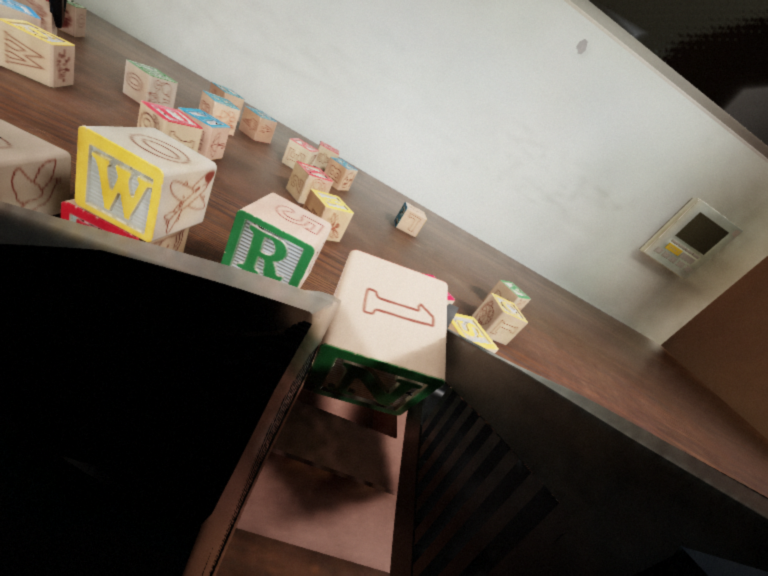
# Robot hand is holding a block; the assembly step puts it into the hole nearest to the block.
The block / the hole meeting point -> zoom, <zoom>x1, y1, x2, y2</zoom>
<zoom>210, 250, 500, 540</zoom>
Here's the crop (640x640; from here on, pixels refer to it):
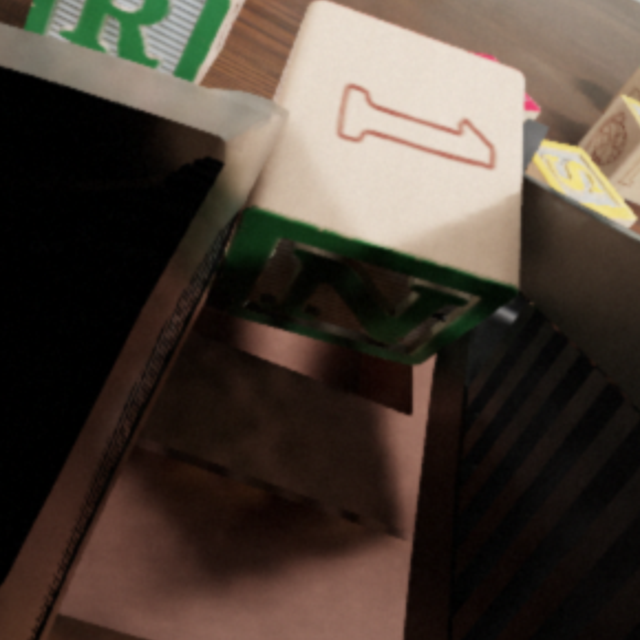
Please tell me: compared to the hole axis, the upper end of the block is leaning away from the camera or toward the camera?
toward
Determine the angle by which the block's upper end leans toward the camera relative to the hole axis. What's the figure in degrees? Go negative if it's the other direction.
23
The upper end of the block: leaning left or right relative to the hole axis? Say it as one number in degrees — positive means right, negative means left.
0
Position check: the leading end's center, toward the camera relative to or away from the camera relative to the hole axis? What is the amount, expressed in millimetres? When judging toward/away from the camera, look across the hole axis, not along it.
0.6 mm toward
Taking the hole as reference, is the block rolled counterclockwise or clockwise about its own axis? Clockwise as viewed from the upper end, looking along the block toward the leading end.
counterclockwise
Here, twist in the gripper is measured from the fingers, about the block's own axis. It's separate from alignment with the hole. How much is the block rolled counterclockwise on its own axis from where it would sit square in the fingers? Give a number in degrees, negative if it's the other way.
3
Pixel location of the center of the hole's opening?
(311, 269)
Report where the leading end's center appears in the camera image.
(335, 236)
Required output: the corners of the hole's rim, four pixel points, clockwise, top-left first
(231, 151), (413, 235), (412, 417), (162, 318)
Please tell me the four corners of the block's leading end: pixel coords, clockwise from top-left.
(264, 121), (439, 179), (417, 368), (202, 309)
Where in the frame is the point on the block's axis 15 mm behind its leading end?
(368, 188)
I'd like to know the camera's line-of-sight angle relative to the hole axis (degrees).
48
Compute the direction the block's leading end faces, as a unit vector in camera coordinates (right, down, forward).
[-0.33, 0.57, 0.75]
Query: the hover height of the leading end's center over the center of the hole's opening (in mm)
8.1
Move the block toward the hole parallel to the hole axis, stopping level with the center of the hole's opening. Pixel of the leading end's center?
(311, 272)
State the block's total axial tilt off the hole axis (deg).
23
